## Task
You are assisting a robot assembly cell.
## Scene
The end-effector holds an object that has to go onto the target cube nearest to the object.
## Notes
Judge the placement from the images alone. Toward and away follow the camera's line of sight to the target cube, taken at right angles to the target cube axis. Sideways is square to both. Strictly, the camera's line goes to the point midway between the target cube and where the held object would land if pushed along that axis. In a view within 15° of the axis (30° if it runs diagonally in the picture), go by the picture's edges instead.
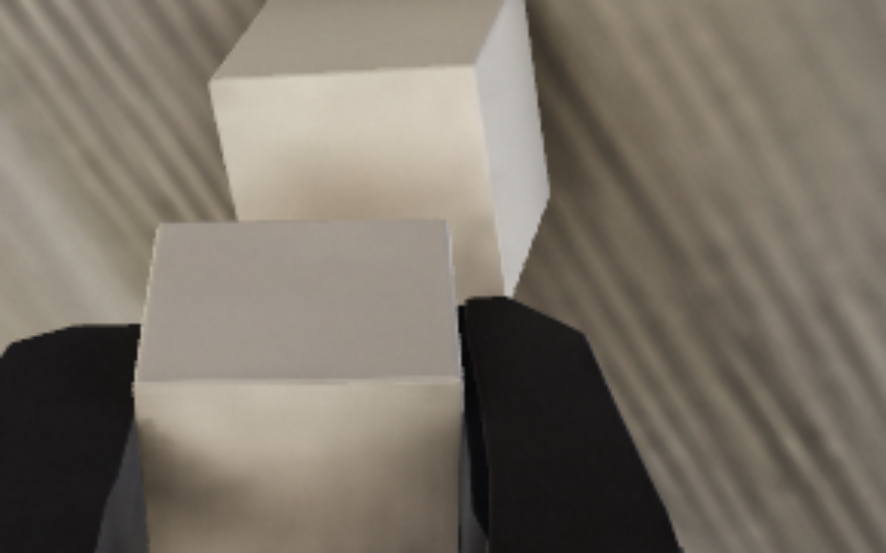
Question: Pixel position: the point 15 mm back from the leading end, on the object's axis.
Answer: (305, 429)
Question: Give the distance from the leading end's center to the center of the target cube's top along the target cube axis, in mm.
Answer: 20.9
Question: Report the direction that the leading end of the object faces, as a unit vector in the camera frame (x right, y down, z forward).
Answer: [-0.02, -0.56, 0.83]
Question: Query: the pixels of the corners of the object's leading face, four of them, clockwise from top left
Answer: (156, 219), (449, 215), (445, 453), (175, 458)
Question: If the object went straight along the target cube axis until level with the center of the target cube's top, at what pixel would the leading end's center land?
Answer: (358, 244)
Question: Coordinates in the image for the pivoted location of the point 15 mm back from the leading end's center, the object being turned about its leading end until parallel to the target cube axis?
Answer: (264, 422)
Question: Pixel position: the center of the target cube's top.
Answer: (359, 197)
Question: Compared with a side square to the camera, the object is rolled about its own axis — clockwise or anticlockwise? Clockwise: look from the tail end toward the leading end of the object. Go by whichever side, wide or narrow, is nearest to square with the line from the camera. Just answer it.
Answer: Anticlockwise
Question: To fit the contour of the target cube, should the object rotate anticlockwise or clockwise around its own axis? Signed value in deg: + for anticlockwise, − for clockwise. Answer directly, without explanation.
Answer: 9
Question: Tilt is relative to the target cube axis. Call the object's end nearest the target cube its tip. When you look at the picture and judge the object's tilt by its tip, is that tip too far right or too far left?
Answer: The tip is too far left.
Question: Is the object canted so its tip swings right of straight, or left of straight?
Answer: Left
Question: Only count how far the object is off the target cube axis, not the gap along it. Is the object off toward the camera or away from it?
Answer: away
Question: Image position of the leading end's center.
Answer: (307, 341)
